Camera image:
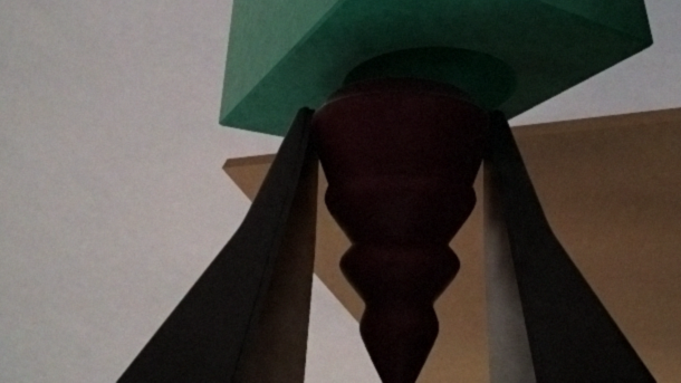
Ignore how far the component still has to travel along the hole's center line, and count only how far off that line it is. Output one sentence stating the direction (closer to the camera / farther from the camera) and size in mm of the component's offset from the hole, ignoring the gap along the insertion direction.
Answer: The component is 4.0 mm closer to the camera.
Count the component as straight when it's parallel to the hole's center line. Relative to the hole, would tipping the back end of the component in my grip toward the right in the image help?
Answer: Yes
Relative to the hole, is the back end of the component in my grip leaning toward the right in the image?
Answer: No
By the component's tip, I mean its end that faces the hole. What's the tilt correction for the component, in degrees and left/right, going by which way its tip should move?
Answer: 1.7° left
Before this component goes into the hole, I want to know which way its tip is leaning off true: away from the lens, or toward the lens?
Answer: Toward the lens
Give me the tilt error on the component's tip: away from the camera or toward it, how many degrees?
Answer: Toward the camera, 3.8°
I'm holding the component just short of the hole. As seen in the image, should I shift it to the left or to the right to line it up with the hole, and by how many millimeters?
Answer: To the right, 5.7 mm
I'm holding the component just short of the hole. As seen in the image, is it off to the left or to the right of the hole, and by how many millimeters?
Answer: To the left, 5.7 mm
